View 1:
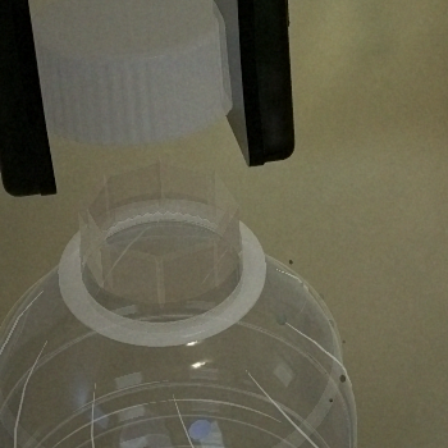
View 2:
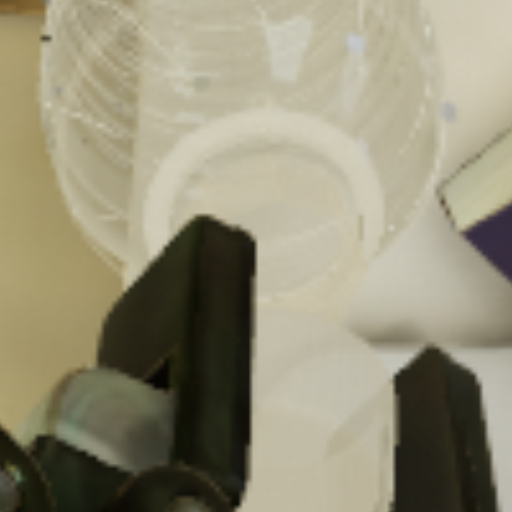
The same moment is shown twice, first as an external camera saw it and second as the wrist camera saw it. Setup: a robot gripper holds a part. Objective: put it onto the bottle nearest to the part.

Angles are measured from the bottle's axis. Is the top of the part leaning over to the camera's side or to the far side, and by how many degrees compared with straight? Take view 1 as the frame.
To the far side, 14.7 degrees.
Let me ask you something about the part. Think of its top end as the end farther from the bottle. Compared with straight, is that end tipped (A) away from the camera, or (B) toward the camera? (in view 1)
A
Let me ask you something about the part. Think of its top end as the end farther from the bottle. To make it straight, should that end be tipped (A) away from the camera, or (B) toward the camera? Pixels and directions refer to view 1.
B
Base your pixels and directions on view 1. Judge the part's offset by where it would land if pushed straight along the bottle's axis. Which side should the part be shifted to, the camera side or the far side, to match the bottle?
The camera side, 5.4 mm.
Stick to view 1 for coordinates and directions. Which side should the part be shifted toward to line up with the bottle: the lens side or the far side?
the lens side
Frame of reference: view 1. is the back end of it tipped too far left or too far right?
left
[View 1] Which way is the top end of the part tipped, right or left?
It's tipped left.
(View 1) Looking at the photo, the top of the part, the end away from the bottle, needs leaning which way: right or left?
right
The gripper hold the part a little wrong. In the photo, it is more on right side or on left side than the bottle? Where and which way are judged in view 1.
Left side
